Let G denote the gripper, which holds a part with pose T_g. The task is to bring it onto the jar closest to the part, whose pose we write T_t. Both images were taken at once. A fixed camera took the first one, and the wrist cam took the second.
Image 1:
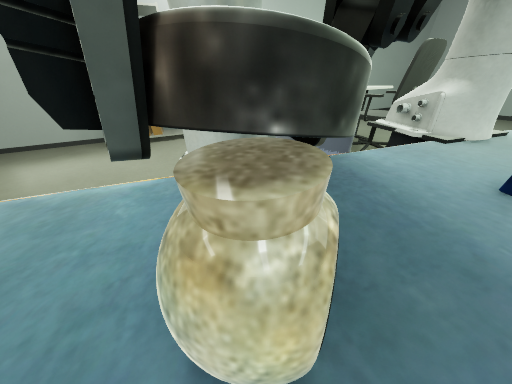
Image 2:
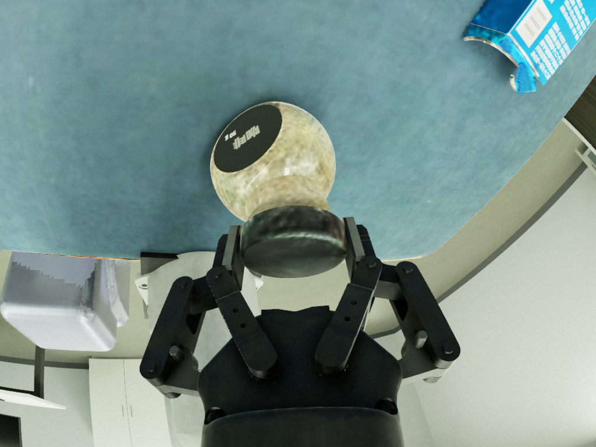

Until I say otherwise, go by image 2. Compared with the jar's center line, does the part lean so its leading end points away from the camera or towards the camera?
towards
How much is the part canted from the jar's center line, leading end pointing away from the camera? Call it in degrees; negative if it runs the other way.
-3
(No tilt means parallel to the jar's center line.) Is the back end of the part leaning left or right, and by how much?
Left, 11°
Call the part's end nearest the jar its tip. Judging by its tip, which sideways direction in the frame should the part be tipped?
Left
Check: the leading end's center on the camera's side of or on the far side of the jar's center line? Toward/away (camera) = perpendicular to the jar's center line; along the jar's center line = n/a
far side
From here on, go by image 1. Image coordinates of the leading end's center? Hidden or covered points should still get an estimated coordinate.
[248, 127]
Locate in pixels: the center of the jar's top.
[252, 157]
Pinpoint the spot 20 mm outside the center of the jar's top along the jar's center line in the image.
[249, 94]
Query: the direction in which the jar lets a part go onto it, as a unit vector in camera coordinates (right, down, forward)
[0.04, 0.84, 0.54]
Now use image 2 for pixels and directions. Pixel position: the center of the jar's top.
[289, 220]
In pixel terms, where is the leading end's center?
[292, 235]
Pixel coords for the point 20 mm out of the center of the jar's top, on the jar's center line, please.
[296, 246]
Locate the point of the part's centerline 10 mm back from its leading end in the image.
[293, 249]
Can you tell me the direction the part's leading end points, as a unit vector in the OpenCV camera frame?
[-0.06, -0.85, 0.53]
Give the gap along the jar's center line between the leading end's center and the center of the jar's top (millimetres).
10.0
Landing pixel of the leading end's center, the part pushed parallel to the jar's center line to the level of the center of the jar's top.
[289, 222]
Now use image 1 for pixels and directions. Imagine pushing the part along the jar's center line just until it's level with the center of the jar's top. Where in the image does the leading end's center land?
[249, 155]
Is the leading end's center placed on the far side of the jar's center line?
yes
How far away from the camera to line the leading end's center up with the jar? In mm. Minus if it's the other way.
-1.9
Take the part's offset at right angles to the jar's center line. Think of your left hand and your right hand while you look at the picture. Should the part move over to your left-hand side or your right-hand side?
It should move over to the right-hand side.
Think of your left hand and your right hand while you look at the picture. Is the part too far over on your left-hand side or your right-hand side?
It's too far over on the left-hand side.
